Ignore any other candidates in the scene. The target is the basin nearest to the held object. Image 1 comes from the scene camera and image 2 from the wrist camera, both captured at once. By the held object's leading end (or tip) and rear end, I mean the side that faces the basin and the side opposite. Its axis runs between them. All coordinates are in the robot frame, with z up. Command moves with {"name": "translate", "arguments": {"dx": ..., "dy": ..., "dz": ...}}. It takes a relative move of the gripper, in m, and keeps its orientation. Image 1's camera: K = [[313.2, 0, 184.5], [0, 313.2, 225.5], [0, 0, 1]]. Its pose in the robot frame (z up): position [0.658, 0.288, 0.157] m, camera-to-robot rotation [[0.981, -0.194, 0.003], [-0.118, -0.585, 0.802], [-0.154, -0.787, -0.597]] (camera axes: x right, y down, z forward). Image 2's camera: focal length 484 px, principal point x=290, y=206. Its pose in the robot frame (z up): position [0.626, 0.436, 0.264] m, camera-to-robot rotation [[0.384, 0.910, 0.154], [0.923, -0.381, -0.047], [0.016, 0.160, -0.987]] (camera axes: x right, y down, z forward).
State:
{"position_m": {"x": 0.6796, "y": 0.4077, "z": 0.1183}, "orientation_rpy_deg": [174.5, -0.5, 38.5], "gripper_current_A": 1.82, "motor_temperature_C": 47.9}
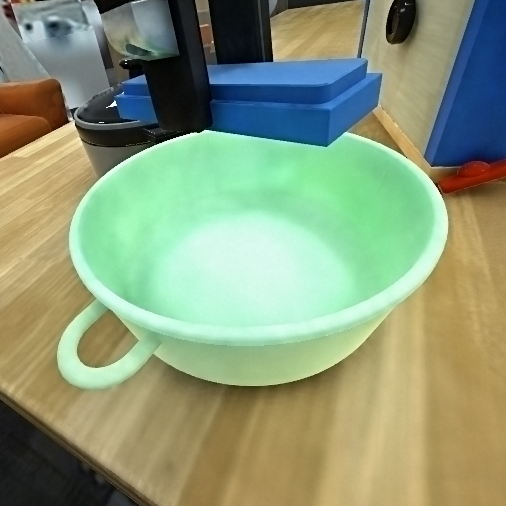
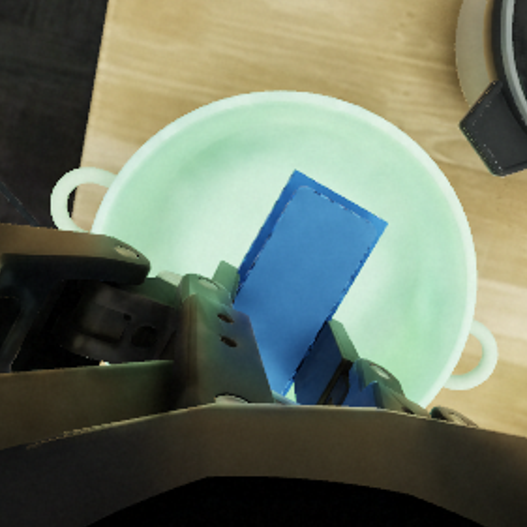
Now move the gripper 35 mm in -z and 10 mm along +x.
{"name": "translate", "arguments": {"dx": 0.0100, "dy": 0.0000, "dz": -0.0350}}
